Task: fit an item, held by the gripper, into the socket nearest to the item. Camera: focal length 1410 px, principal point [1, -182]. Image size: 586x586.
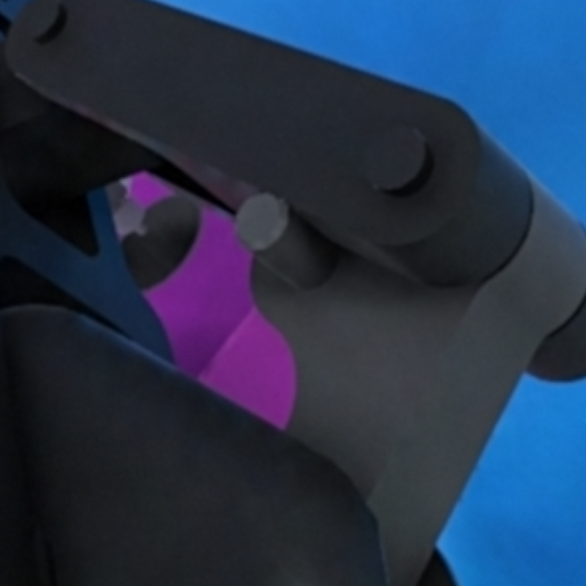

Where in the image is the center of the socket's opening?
[156, 242]

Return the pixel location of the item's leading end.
[145, 232]

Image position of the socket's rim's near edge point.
[180, 264]

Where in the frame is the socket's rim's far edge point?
[134, 222]

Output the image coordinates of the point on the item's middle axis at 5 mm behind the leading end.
[124, 213]

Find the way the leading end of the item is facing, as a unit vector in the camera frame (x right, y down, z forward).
[0.68, 0.67, 0.30]

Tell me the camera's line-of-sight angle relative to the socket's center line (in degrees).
57°

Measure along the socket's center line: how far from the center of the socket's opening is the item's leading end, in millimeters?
3.8 mm

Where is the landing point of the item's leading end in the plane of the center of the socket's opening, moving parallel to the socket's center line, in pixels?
[161, 247]

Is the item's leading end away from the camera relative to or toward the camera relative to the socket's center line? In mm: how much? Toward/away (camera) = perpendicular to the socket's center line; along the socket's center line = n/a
Toward, 2.0 mm

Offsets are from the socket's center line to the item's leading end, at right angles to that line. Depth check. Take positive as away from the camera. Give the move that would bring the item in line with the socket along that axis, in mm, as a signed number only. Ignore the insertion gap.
+2.0

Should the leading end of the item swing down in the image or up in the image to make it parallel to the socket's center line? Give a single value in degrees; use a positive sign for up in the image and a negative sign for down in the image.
-1
